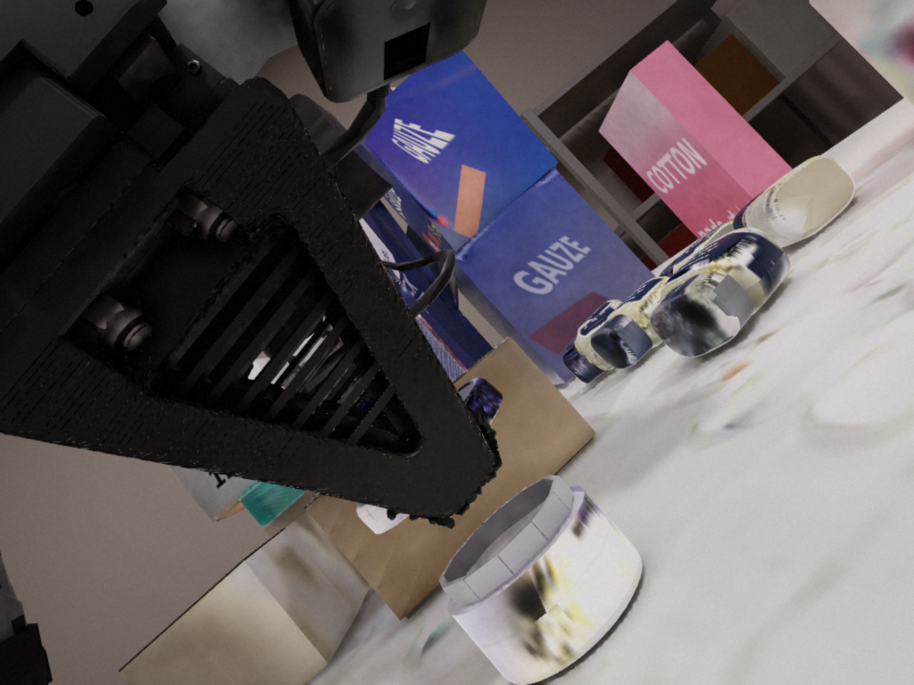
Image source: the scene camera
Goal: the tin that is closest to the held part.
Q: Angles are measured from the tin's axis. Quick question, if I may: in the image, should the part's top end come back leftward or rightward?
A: It should come back 6° rightward.
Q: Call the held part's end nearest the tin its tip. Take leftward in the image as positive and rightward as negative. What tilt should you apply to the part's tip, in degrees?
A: 6°
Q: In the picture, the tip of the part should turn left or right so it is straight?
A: left
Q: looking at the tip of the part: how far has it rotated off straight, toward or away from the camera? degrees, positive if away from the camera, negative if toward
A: +6°
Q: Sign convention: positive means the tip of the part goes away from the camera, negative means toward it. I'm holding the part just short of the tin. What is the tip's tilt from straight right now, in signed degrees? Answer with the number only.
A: 6
